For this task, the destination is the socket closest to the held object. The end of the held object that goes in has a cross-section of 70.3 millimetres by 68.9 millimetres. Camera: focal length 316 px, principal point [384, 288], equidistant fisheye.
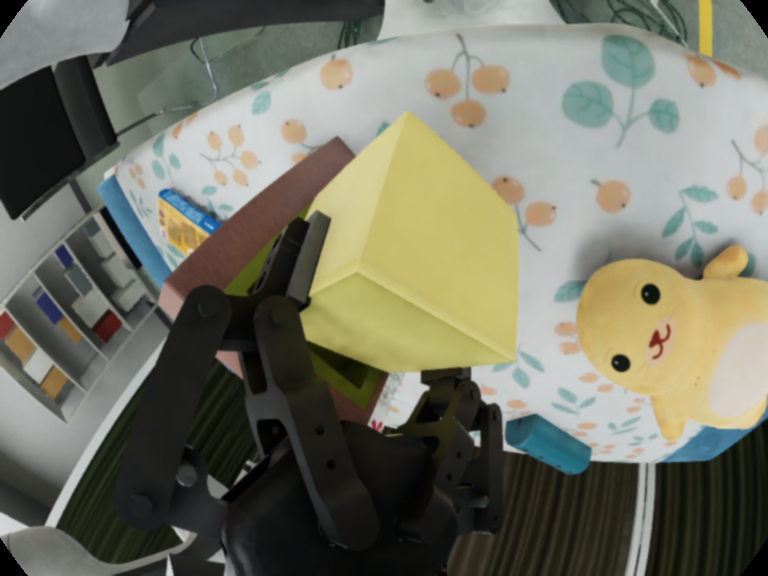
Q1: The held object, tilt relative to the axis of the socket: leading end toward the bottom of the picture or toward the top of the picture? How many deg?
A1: Up, 0.6°
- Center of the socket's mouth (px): [340, 291]
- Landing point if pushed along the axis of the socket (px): [334, 292]
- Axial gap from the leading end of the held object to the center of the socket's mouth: 14.2 mm
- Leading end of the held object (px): [350, 284]
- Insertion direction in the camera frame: [-0.68, 0.28, 0.68]

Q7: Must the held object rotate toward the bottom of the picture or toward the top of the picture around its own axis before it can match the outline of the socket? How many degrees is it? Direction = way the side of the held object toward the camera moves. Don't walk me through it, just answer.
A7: Up, 17.2°

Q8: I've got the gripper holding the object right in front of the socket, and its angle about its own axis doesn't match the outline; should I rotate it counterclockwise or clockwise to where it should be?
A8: Rotate it 17.2° clockwise.
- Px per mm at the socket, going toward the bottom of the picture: 1.9
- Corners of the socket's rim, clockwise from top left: [324, 204], [405, 291], [360, 390], [245, 291]
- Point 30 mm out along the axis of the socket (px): [377, 274]
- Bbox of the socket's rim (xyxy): [245, 204, 405, 390]
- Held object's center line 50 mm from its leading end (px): [422, 251]

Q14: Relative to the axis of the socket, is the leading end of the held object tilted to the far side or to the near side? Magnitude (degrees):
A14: Far side, 6.0°

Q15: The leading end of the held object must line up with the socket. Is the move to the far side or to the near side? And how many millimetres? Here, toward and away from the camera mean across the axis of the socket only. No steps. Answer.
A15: Far side, 4.0 mm

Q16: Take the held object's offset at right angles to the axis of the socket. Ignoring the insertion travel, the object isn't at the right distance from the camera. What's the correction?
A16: Move it farther from the camera.
